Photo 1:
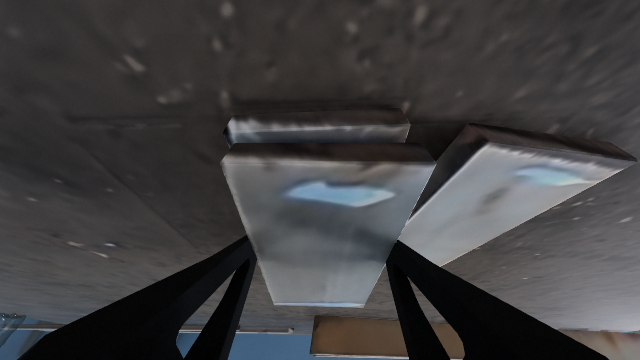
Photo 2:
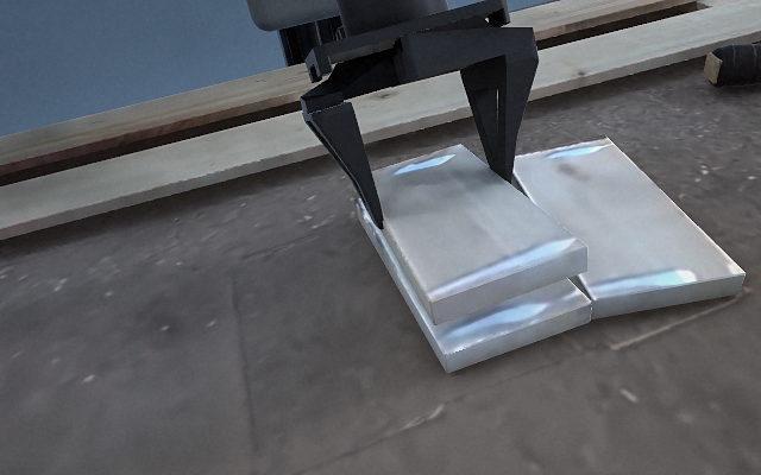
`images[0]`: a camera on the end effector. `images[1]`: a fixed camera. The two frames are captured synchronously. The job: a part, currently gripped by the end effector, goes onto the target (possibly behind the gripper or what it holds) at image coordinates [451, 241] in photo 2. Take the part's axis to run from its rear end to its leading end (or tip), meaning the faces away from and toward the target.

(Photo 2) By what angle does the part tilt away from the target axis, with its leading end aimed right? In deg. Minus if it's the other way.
+3
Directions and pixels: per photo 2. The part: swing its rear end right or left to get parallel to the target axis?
right
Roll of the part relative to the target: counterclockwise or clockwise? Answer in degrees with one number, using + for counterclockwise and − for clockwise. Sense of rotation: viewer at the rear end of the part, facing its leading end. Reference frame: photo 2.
-3
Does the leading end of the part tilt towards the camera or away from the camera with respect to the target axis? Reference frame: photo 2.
towards
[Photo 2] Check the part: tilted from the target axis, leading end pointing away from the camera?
no
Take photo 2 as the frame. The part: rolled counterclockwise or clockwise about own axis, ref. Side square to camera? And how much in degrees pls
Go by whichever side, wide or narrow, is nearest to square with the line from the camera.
17° counterclockwise
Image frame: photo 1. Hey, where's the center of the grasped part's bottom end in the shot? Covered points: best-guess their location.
(320, 243)
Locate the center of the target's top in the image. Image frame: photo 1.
(319, 225)
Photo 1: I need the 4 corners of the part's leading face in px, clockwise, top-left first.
(228, 137), (422, 143), (361, 290), (276, 287)
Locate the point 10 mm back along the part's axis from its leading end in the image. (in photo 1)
(320, 257)
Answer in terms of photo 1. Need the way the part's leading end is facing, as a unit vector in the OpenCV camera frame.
[0.03, -0.65, 0.76]
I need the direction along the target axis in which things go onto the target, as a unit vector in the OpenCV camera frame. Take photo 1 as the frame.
[0.02, -0.74, 0.68]
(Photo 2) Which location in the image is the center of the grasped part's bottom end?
(452, 226)
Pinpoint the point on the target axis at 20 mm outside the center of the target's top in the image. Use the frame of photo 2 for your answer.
(448, 214)
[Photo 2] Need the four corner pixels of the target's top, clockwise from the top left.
(350, 199), (454, 165), (593, 301), (446, 358)
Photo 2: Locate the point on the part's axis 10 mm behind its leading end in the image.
(449, 211)
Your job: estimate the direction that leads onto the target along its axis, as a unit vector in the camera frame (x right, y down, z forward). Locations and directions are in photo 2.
[0.16, 0.79, 0.60]
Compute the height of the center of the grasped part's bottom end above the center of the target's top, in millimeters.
12.2
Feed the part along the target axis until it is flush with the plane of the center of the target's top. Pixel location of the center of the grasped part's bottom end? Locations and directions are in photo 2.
(453, 242)
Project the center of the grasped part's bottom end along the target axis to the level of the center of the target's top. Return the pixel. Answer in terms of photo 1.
(320, 226)
